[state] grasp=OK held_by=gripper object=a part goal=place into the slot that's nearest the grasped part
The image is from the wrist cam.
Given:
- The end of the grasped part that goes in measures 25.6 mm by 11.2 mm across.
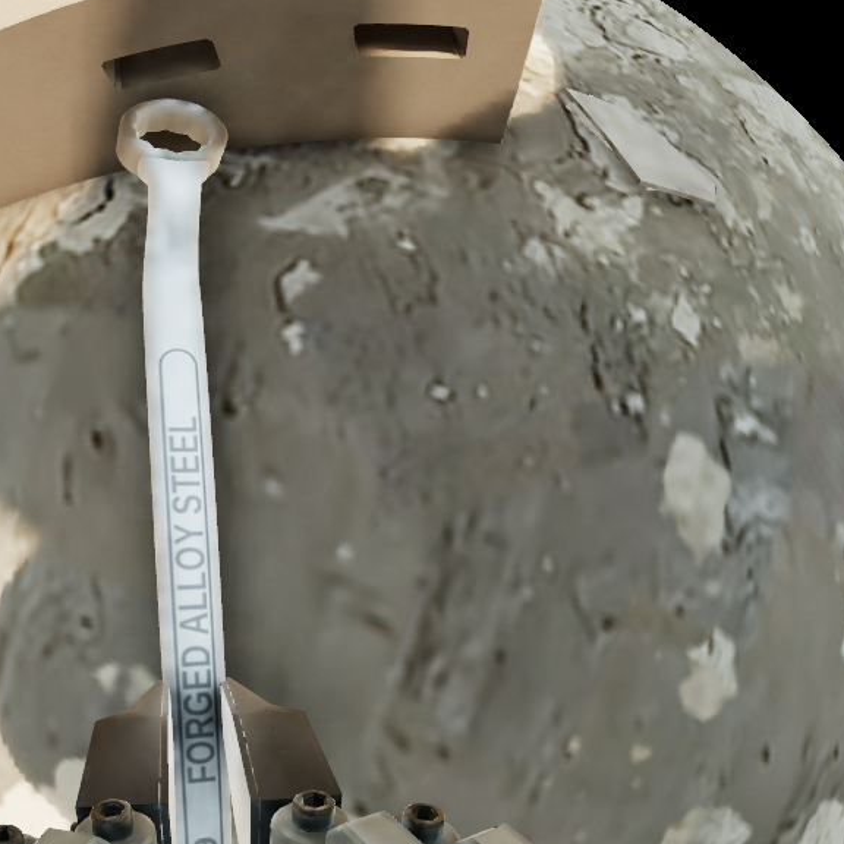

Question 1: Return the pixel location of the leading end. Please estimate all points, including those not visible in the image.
(169, 110)
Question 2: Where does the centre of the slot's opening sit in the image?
(161, 64)
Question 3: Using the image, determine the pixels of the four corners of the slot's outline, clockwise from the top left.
(99, 63), (211, 37), (222, 68), (116, 91)
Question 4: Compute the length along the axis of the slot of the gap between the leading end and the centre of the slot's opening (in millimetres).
5.1
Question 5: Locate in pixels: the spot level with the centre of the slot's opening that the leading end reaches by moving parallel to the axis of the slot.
(168, 99)
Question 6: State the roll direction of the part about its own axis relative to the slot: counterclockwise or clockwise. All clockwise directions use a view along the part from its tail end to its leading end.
Clockwise
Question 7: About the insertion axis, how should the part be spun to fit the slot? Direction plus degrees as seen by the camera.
CCW 25°
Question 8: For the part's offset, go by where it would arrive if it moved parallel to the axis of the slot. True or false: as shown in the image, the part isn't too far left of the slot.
True
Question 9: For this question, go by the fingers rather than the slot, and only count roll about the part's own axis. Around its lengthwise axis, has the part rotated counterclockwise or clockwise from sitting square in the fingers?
Clockwise
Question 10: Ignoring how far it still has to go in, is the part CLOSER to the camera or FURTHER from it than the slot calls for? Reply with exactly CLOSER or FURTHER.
FURTHER
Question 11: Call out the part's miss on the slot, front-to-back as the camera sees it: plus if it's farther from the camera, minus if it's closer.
+14.1 mm
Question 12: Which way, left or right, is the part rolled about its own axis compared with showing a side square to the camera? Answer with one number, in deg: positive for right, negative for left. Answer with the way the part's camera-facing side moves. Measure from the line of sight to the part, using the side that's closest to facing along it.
12
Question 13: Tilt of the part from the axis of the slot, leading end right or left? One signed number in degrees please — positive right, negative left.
0
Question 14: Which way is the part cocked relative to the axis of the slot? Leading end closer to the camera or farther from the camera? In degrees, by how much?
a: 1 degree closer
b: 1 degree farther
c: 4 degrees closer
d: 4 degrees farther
d
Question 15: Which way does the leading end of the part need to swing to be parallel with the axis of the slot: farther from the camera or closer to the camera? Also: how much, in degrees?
4 degrees closer
